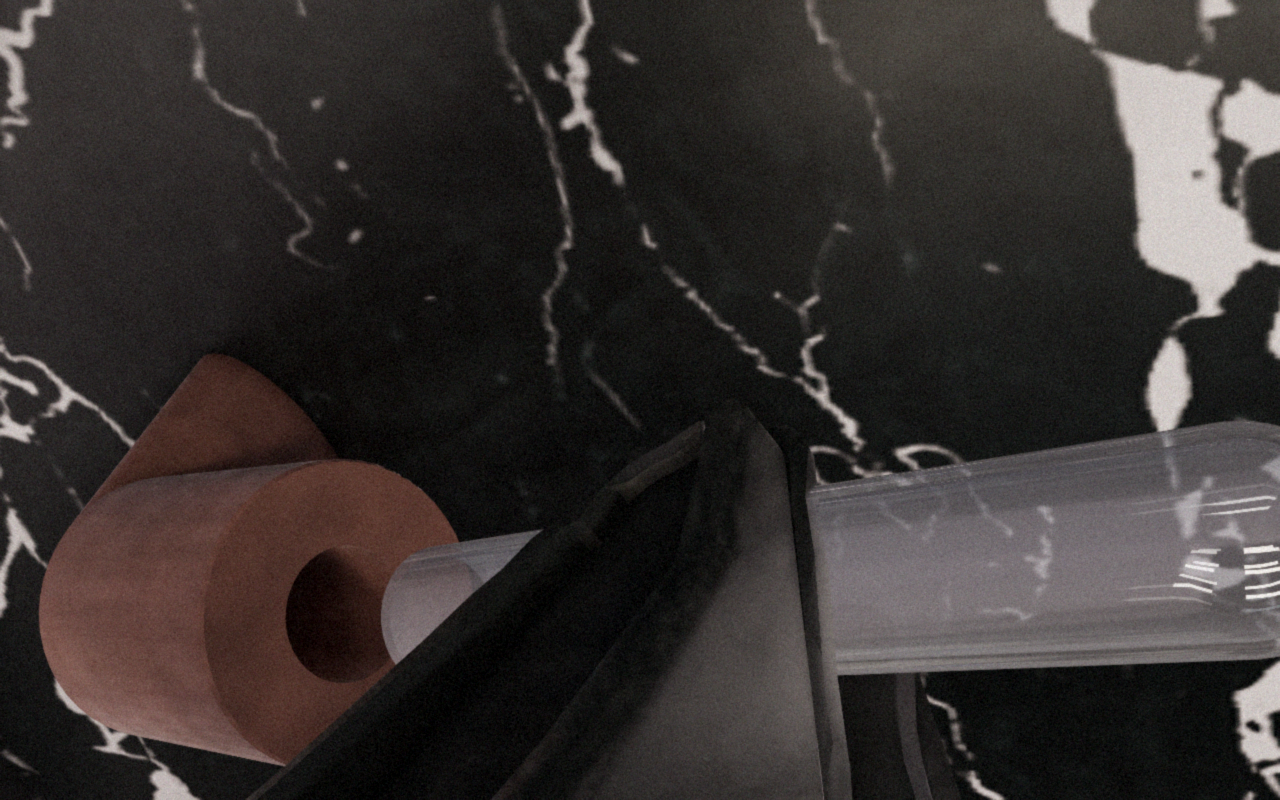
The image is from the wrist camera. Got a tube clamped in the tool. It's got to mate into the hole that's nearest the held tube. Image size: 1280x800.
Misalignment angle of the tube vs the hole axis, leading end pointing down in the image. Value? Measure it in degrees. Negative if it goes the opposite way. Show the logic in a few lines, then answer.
Leading end at [442, 617]
50 mm back along its center line: [905, 571]
If it were straight, that would be at [912, 638]
The difference has a component of 66.2 px up in the image
At about 16.72 px/mm, that's 66.2 / 16.72 = 4.0 mm
Its tail end leans asin(4.0 / 50) = 5° that way, so its leading end points down in the image
Final answer: 5
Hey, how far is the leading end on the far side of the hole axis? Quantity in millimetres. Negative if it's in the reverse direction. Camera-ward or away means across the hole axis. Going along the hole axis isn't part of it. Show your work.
Leading end at [442, 617], hole at [347, 613]
Gap along the axis ≈ 19.0 mm
Pushed straight in, it lands at [329, 612]
Its miss has a component of 17.9 px towards the camera
Scale that way ≈ 9.25 px/mm
Offset = 17.9 / 9.25 = 1.9 mm
Final answer: -1.9
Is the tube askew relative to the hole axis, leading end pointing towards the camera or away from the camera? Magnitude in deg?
1° away
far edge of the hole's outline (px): [405, 616]
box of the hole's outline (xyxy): [285, 545, 405, 683]
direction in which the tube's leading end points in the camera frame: [-0.66, 0.16, 0.74]
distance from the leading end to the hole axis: 1.9 mm
